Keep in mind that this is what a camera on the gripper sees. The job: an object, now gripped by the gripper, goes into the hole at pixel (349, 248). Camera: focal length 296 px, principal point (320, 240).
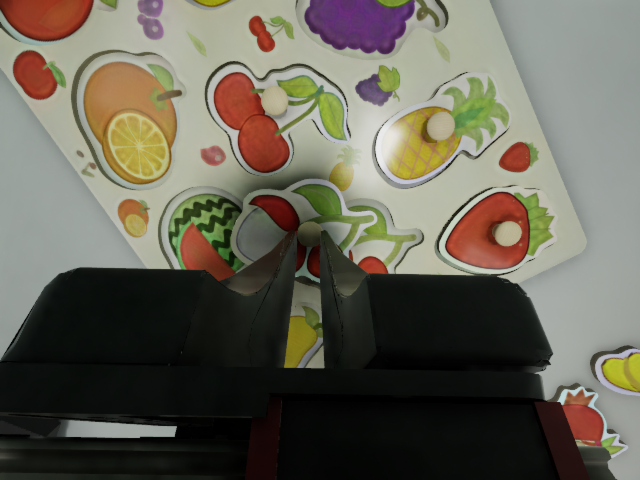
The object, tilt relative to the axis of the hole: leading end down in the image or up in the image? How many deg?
1 deg down

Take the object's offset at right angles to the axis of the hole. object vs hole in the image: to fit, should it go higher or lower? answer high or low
low

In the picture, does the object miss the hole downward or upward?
It misses upward in the picture.
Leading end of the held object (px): (302, 229)
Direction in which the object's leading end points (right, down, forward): [0.00, -0.21, 0.98]
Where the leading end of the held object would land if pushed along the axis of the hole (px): (303, 228)
